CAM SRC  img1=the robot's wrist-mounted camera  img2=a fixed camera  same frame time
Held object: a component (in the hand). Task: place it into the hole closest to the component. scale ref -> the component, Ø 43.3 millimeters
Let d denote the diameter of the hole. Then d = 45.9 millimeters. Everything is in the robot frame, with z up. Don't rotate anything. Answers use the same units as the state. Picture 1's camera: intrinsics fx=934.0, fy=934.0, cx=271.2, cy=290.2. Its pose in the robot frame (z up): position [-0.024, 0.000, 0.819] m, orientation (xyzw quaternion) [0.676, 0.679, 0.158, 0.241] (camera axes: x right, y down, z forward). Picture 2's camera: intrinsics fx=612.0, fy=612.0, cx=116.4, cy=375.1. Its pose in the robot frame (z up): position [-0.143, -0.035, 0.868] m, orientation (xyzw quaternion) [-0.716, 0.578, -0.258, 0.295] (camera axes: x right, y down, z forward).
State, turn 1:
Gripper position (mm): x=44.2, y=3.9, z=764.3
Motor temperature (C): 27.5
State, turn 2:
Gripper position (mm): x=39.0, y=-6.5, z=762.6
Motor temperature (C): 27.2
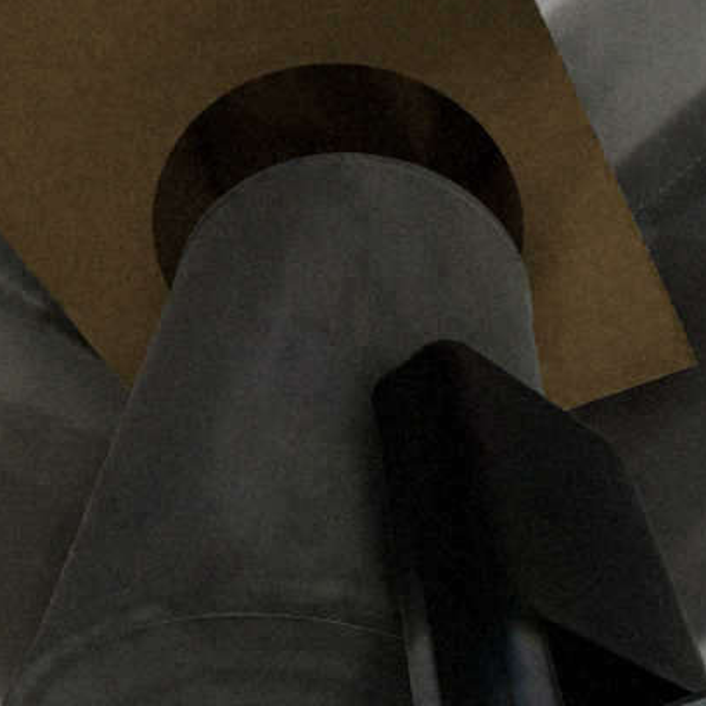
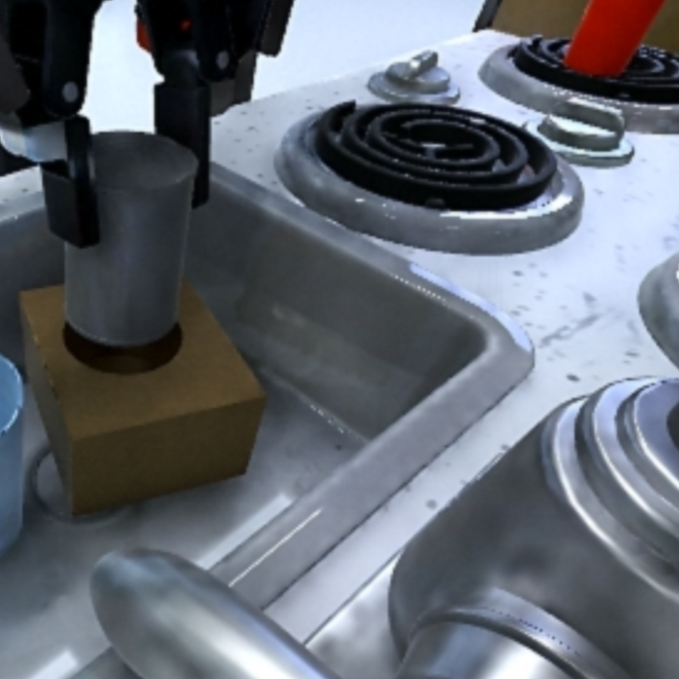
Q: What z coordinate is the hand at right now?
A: 762.6 mm

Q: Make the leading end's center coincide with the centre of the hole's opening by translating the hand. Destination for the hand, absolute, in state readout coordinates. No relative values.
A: x=32.3, y=-8.7, z=756.8

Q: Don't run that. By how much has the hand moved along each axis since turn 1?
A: x=-5.2, y=-10.4, z=-1.7

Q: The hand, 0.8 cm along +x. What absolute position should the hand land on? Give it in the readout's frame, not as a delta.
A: x=47.0, y=-6.5, z=762.6
